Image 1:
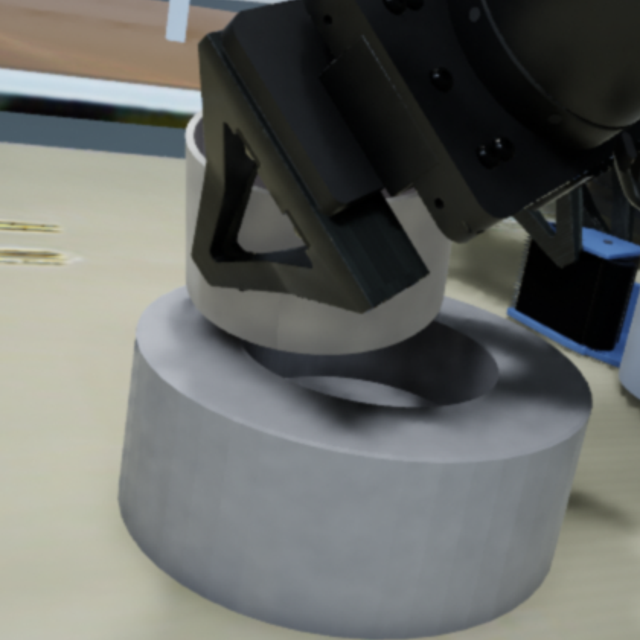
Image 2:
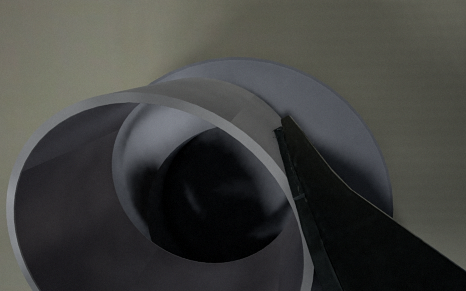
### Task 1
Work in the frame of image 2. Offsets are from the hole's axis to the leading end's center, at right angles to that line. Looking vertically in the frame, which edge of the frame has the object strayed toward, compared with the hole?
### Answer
The top edge
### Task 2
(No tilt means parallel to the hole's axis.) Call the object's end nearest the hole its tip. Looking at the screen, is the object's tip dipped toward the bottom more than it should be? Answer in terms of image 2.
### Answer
No
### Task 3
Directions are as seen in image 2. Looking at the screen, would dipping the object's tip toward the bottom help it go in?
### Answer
Yes
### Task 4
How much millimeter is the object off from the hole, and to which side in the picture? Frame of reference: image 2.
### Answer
14.1 mm to the left
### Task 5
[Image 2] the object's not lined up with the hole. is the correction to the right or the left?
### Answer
to the right
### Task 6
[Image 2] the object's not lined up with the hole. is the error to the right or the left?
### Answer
to the left
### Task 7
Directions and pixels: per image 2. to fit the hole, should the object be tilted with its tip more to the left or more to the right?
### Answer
left
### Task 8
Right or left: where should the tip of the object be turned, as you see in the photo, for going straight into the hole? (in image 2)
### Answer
left
